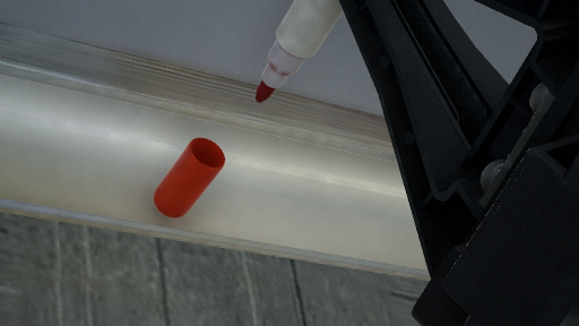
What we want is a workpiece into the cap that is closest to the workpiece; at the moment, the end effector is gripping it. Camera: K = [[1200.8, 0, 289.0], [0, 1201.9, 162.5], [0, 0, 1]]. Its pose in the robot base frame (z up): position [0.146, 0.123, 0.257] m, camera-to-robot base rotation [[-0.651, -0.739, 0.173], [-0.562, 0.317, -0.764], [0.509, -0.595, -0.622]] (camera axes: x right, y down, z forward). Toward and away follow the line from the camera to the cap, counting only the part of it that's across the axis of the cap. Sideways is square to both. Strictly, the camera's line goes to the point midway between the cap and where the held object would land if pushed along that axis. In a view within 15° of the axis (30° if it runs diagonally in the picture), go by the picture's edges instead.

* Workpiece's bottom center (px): (258,101)
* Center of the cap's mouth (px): (207,153)
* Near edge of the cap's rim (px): (200,162)
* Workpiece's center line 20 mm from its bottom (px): (294,43)
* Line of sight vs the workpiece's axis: 55°
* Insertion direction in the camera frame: [-0.51, 0.59, 0.62]
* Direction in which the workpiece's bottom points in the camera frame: [-0.45, 0.66, 0.60]
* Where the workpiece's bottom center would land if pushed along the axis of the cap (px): (218,151)
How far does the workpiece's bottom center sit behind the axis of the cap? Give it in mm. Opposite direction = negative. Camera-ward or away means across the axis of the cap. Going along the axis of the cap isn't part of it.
3
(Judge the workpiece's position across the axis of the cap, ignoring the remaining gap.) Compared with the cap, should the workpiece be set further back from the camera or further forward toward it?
Further forward
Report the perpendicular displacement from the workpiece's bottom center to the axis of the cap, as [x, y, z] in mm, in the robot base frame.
[0.9, 3.6, 0.0]
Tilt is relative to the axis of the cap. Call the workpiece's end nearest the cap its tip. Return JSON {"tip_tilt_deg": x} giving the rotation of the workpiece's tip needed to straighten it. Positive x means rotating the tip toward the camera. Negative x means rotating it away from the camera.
{"tip_tilt_deg": -2}
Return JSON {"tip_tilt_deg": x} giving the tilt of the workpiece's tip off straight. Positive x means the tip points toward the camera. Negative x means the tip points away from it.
{"tip_tilt_deg": 2}
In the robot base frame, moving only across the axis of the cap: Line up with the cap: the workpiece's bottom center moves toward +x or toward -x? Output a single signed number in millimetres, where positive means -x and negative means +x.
-1
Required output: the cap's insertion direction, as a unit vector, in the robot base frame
[0.00, 0.00, -1.00]
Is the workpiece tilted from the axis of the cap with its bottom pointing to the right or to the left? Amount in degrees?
5° right
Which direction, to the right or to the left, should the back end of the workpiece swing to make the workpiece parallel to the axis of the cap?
Right
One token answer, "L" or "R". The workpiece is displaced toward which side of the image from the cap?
R
